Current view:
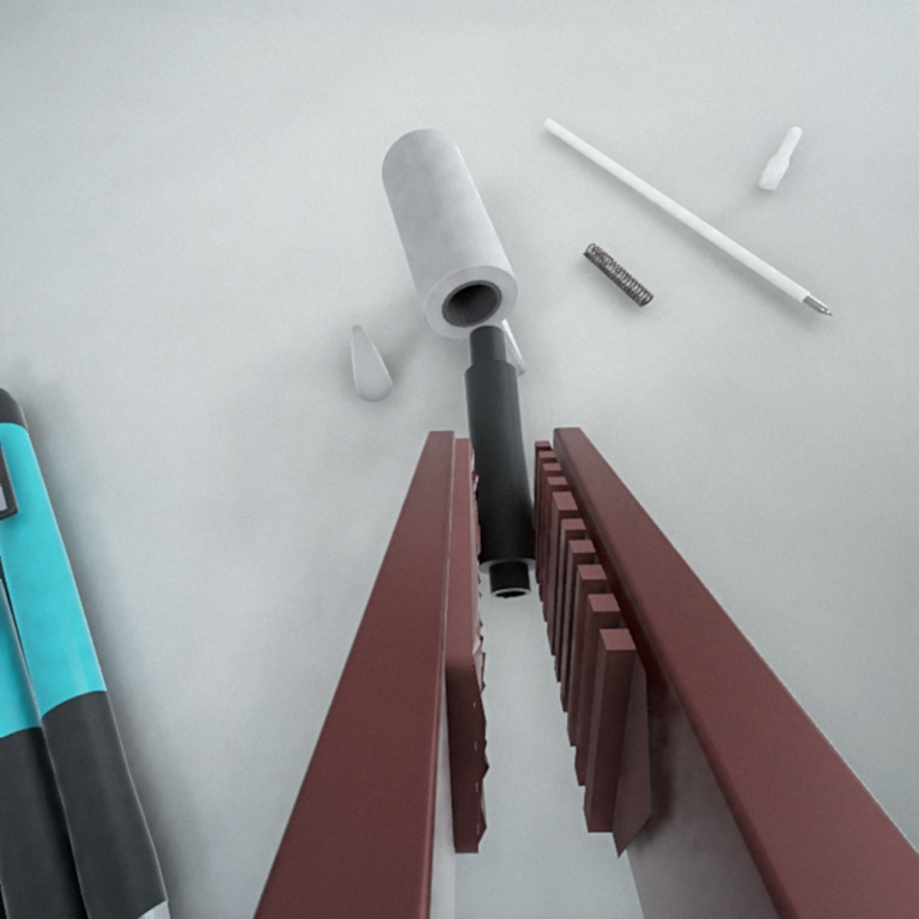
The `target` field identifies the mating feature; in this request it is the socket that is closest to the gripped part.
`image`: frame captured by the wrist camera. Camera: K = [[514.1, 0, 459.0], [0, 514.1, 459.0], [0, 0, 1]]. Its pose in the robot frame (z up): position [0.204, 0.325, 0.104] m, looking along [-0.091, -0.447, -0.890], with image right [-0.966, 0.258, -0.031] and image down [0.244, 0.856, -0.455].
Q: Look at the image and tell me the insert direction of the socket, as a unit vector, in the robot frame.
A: [0.00, -1.00, 0.00]

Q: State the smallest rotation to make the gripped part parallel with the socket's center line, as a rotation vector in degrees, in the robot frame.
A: [0, 0, 12]

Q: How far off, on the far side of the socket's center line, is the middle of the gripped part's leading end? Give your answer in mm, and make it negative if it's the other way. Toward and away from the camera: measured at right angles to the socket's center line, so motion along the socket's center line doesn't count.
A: 0.5

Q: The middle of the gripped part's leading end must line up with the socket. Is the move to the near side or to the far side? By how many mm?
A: 0.5 mm to the near side

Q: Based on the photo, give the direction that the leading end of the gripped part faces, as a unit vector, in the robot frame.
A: [-0.21, -0.98, -0.01]

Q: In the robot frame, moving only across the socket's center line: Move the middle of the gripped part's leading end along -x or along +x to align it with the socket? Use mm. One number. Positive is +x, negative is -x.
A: 0.5

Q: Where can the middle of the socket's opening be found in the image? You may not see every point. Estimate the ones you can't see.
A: (472, 304)

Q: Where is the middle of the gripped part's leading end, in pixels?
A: (486, 337)

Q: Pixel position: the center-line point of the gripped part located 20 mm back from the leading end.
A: (495, 428)

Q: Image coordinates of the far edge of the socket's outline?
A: (478, 321)

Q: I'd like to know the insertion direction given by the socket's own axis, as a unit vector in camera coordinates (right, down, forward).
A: [-0.26, -0.86, 0.45]

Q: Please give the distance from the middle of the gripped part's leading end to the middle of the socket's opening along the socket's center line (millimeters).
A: 8.4

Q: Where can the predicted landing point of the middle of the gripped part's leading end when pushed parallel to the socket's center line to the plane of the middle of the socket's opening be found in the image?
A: (474, 305)

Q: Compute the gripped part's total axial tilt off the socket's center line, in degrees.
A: 12.2
